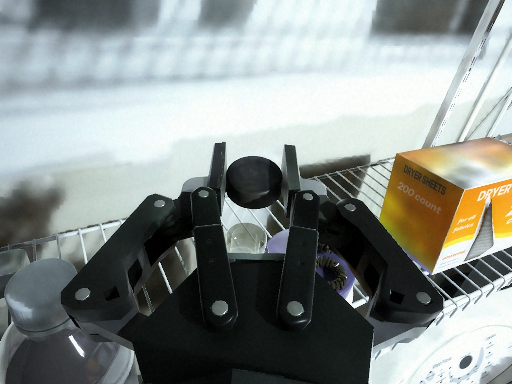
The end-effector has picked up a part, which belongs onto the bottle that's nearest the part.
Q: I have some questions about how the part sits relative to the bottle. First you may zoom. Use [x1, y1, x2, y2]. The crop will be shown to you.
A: [180, 150, 320, 290]
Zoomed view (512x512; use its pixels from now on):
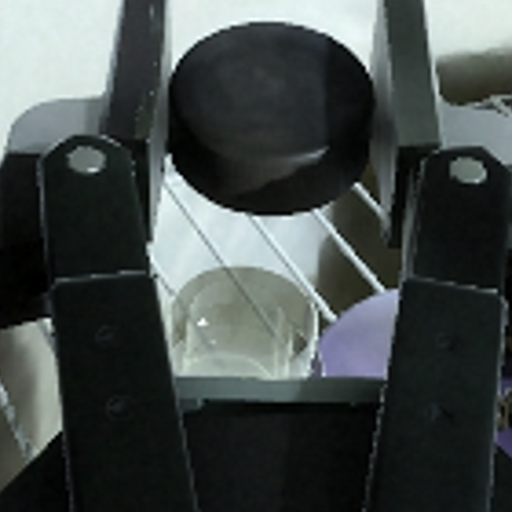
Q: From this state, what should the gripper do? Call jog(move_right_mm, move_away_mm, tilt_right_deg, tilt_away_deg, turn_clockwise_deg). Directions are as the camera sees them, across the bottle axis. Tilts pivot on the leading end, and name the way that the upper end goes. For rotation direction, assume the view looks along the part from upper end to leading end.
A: jog(0.0, -2.0, 4, 10, 0)
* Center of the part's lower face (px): (269, 141)
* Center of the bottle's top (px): (244, 311)
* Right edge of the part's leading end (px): (370, 151)
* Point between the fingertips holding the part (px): (271, 25)
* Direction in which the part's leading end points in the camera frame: [-0.04, 0.69, 0.72]
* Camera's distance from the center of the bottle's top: 21.1 cm
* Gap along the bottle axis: 33 mm
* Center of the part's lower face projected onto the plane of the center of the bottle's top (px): (246, 303)
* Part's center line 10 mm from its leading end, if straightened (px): (277, 85)
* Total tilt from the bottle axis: 10.7°
